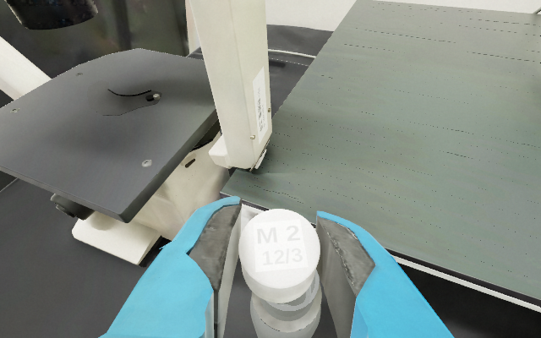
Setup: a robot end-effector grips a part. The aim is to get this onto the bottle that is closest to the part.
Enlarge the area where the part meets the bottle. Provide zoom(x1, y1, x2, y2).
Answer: zoom(200, 180, 350, 330)
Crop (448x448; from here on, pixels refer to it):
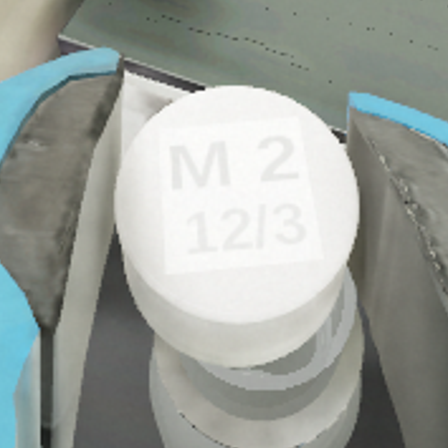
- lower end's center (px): [234, 245]
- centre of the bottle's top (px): [261, 287]
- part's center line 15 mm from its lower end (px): [235, 217]
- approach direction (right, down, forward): [0.02, 0.67, 0.74]
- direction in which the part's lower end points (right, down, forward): [0.01, 0.62, 0.78]
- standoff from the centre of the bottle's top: 4.3 mm
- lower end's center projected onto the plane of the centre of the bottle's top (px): [234, 254]
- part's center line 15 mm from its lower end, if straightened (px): [234, 212]
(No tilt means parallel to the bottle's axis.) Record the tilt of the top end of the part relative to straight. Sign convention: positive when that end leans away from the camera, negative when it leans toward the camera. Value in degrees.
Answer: -3°
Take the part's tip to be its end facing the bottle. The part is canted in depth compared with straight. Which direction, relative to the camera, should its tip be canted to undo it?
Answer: Toward the camera
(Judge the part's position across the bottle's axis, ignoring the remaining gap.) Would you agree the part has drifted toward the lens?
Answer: No
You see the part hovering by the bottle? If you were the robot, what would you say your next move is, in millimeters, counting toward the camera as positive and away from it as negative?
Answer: +5.8 mm
